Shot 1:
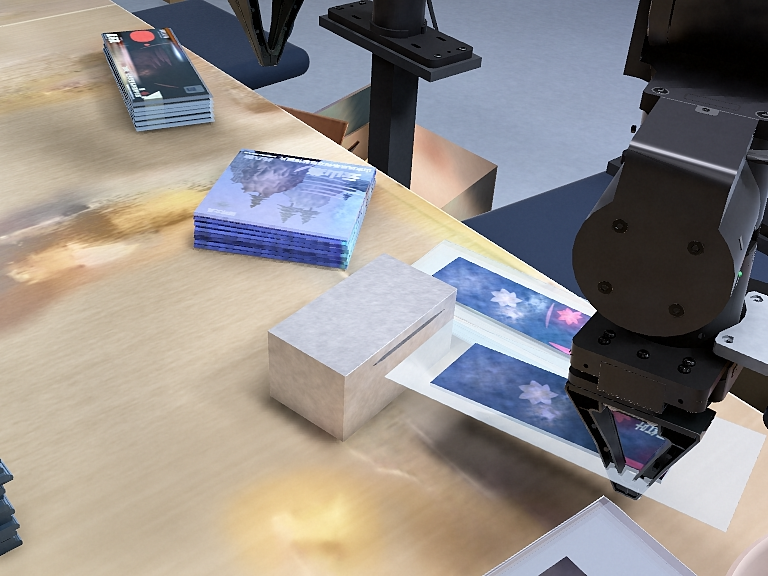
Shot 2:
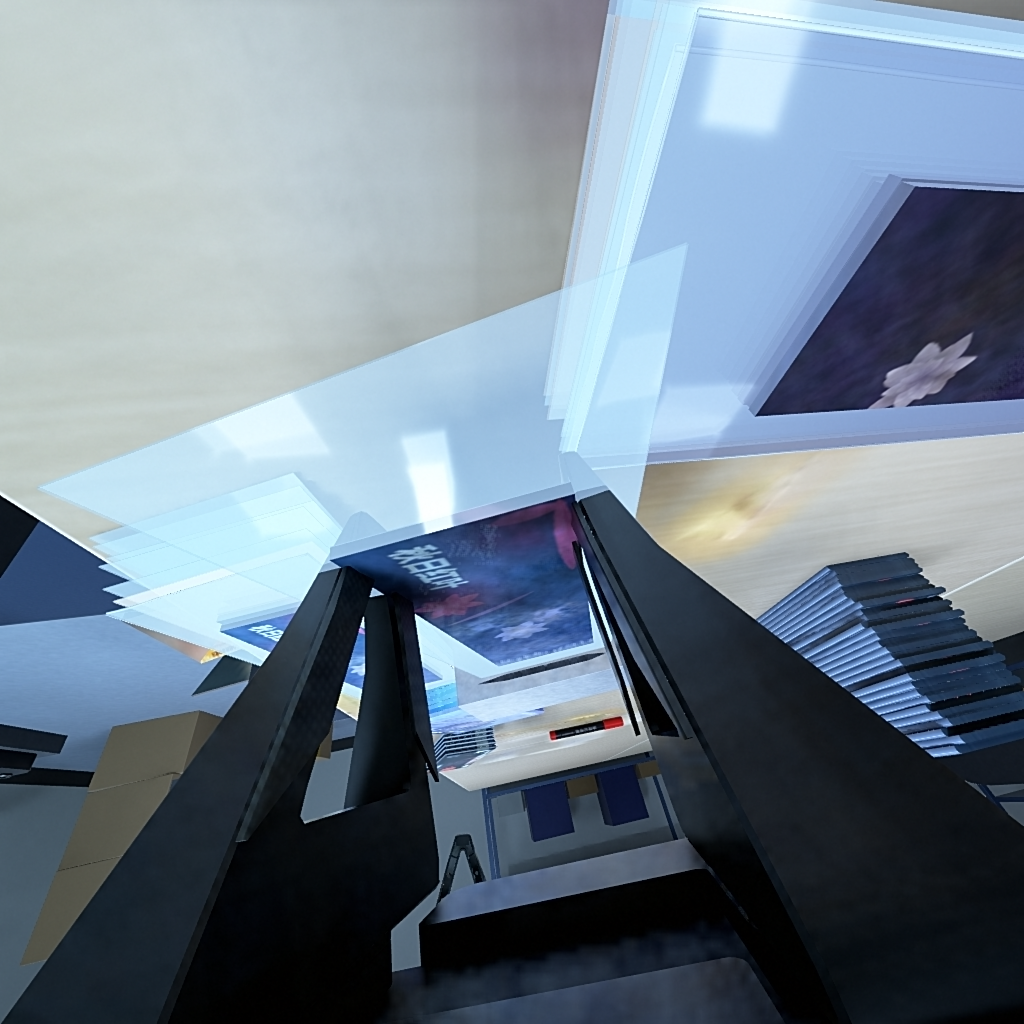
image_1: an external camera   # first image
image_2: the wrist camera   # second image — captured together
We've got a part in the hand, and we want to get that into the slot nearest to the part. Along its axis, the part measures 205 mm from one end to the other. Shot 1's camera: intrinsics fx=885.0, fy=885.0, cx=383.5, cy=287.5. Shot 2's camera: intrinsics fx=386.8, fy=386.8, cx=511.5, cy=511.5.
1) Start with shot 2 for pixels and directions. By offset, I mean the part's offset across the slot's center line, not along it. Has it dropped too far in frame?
No

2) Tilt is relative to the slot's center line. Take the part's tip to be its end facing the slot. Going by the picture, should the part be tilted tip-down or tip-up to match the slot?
tip-down

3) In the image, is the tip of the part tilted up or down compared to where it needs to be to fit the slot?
up

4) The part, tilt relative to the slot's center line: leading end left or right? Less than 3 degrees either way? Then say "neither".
neither
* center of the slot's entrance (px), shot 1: [410, 336]
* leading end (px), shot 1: [419, 346]
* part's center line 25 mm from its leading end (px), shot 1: [453, 360]
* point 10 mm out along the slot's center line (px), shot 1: [423, 343]
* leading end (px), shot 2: [545, 661]
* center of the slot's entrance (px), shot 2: [541, 668]
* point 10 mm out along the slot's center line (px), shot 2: [539, 664]
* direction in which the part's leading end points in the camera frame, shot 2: [0.19, 0.49, 0.85]
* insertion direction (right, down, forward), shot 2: [0.18, 0.57, 0.80]
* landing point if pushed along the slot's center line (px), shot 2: [547, 666]
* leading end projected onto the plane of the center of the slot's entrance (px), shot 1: [407, 339]

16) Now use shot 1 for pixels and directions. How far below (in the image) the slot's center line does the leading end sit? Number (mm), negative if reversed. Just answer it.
3

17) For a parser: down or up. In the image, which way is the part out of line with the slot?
down
